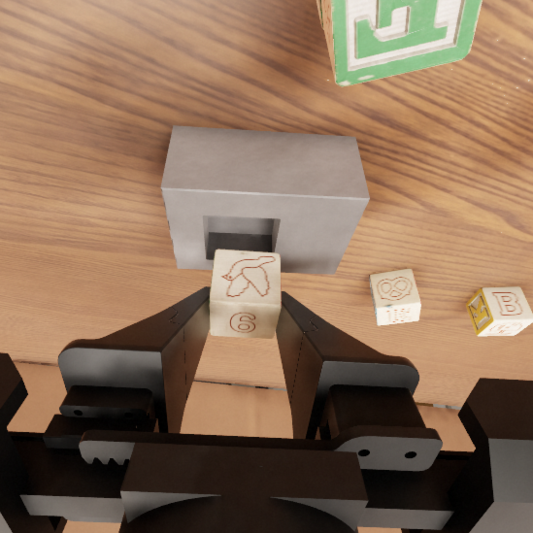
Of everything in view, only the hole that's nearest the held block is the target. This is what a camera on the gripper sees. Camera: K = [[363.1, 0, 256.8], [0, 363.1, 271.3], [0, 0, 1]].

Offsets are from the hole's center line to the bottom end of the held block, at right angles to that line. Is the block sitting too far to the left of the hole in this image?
No
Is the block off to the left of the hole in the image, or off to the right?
It's off to the right.
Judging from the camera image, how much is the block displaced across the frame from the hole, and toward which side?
3.0 mm toward the right
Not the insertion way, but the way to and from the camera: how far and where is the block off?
13.3 mm too far from the camera
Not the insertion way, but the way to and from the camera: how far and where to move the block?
13.3 mm closer to the camera
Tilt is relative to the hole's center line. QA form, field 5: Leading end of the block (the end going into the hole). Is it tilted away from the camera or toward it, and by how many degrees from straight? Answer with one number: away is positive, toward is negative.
5°
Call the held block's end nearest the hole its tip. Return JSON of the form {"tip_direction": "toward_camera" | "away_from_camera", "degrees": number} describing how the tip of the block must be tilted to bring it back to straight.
{"tip_direction": "toward_camera", "degrees": 5}
